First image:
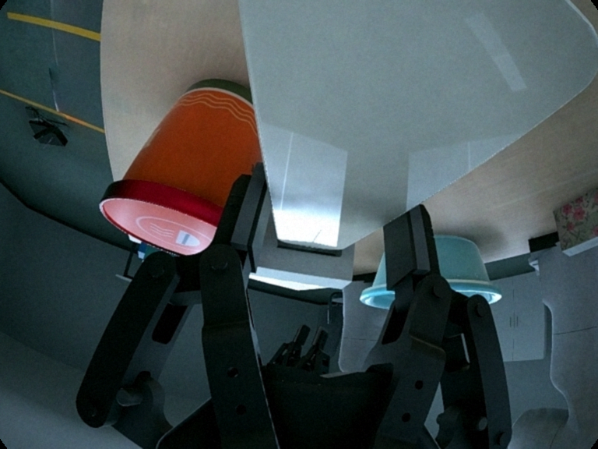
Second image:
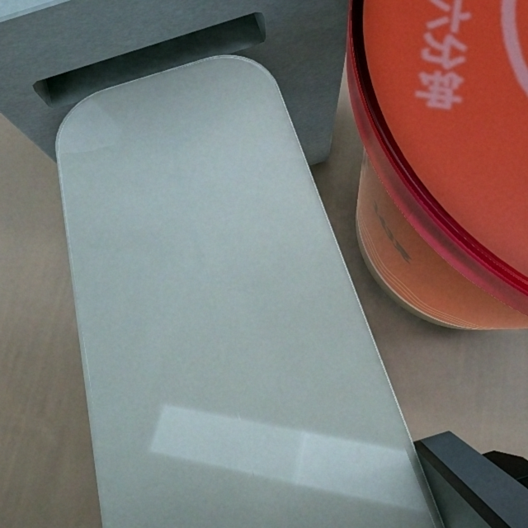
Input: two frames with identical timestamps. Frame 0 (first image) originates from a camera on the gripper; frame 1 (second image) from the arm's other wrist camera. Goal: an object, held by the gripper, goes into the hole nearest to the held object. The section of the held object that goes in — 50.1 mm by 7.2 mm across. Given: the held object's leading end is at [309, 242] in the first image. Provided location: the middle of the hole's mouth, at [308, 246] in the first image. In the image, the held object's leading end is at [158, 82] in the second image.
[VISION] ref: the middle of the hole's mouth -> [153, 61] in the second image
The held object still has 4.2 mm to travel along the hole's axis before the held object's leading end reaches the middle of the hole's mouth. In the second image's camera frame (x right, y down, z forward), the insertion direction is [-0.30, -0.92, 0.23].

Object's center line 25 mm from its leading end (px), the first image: [313, 236]
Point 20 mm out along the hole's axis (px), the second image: [176, 137]
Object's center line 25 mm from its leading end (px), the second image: [180, 168]
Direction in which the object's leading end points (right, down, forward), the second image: [-0.27, -0.88, 0.40]
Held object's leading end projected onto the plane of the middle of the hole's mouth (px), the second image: [154, 66]
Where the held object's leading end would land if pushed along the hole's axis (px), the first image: [309, 244]
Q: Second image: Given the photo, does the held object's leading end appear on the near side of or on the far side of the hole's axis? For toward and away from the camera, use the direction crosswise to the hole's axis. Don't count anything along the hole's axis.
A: Far side
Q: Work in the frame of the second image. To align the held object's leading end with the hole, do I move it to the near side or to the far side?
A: Near side
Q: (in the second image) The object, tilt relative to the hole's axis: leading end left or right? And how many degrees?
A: 2° right
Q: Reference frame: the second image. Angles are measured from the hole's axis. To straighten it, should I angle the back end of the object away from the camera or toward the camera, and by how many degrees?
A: Away from the camera, 10 degrees
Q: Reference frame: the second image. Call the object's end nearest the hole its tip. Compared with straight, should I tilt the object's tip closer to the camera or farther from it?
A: Closer to the camera.
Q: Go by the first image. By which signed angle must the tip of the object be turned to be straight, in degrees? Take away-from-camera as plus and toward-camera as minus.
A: -10°
